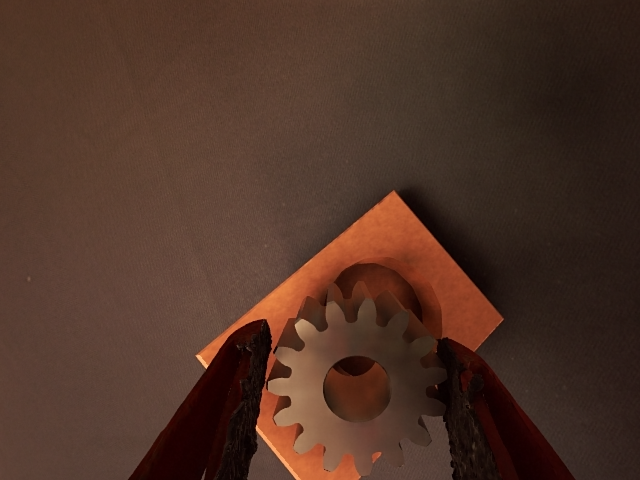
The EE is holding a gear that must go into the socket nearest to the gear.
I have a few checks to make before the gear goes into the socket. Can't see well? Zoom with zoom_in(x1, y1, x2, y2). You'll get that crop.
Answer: zoom_in(160, 140, 480, 460)
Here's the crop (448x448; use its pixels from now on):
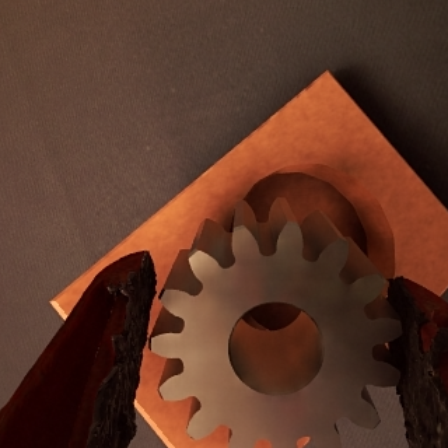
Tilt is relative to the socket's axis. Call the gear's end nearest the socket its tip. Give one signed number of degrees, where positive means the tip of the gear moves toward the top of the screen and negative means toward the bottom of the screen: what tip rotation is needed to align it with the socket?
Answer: -17
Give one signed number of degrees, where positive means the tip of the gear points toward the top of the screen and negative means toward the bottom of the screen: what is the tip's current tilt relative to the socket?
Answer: 17
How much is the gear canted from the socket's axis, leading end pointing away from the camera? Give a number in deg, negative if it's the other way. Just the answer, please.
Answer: +11
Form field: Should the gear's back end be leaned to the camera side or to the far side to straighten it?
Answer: The back end should be leaned 11° to the far side.
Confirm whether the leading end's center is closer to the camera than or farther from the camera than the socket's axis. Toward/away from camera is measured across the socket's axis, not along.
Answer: closer
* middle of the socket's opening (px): (313, 251)
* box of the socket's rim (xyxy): [226, 163, 394, 344]
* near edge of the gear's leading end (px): (170, 276)
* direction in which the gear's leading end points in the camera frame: [0.04, -0.06, 1.00]
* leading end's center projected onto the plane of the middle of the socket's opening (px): (255, 291)
